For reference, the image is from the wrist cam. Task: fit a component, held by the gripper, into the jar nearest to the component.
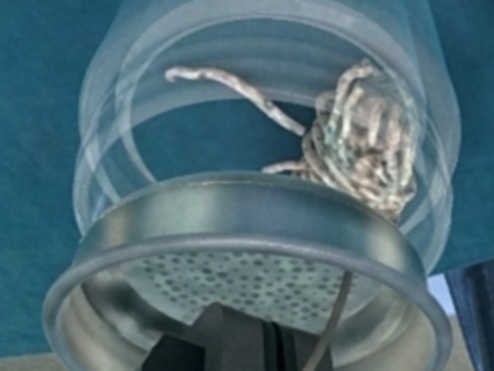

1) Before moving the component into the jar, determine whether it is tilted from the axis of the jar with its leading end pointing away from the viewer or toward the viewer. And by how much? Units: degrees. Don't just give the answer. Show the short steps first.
If it were straight, the component would be seen about 53° from end-on
It's seen about 54° from end-on
Its rear end leans 54 - 53 = 1° away from the viewer, so its leading end points toward the viewer
=> 1° toward
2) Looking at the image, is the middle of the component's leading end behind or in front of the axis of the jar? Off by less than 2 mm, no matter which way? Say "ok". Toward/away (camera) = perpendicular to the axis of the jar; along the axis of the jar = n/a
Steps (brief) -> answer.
Leading end at (250, 269), jar at (258, 239)
Gap along the axis ≈ 8.2 mm
Pushed straight in, it lands at (255, 226)
Its miss has a component of 12.8 px toward the viewer
Scale that way ≈ 4.28 px/mm
Offset = 12.8 / 4.28 = 3.0 mm
=> In front
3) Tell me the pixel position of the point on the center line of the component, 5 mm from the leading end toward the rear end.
(248, 298)
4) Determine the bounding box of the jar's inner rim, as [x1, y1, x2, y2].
[85, 101, 435, 332]
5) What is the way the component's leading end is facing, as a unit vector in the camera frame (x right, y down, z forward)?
[-0.01, -0.56, 0.83]
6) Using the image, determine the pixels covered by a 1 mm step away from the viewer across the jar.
4.2
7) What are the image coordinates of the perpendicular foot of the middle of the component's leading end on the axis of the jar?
(254, 282)
